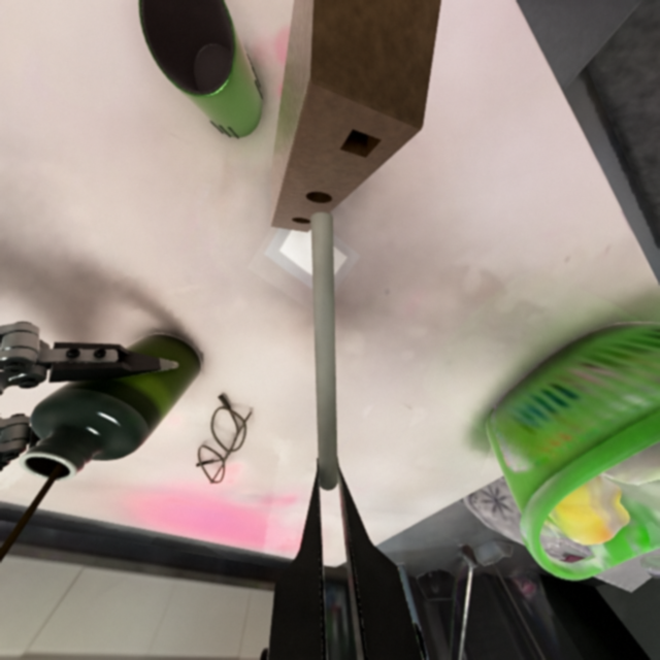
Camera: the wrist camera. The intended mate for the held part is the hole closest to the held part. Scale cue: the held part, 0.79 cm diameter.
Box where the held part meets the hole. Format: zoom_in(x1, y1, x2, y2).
zoom_in(220, 180, 380, 340)
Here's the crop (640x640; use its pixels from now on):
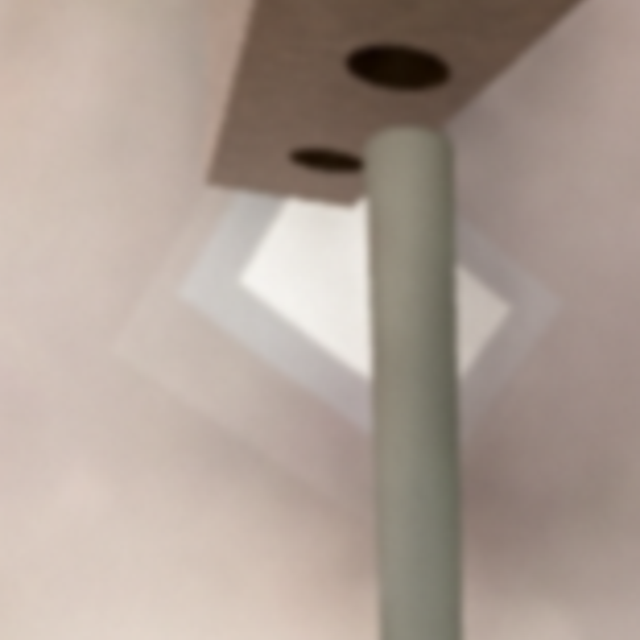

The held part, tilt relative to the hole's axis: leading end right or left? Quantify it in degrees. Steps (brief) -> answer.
Leading end at [408, 144]
30 mm back along its center line: [417, 485]
If it were straight, that would be at [388, 483]
The difference has a component of 27.5 px right
At about 10.55 px/mm, that's 27.5 / 10.55 = 2.6 mm
Its back end leans asin(2.6 / 30) = 5° that way, so its leading end points left
Final answer: 5° left

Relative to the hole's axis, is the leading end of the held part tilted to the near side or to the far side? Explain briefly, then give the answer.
If it were straight, the held part would be seen about 73° from end-on
It's seen about 67° from end-on
Its back end leans 73 - 67 = 6° to the near side, so its leading end points to the far side
Final answer: far side

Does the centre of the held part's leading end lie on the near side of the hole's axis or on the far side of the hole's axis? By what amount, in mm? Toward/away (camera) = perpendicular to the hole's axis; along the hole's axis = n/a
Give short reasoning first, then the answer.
Leading end at [408, 144], hole at [398, 69]
Gap along the axis ≈ 7.4 mm
Pushed straight in, it lands at [414, 50]
Its miss has a component of 20.4 px to the near side
Scale that way ≈ 4.78 px/mm
Offset = 20.4 / 4.78 = 4.3 mm
Final answer: 4.3 mm to the near side

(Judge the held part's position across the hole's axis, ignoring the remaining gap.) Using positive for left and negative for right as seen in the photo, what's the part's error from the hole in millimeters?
-1.3 mm

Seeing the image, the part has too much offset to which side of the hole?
The right

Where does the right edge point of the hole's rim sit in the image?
[451, 75]

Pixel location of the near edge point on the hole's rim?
[399, 45]

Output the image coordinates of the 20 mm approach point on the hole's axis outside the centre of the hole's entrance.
[385, 298]

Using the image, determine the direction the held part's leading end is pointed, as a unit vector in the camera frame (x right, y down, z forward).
[-0.02, -0.99, -0.11]

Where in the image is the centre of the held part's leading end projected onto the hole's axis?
[393, 157]
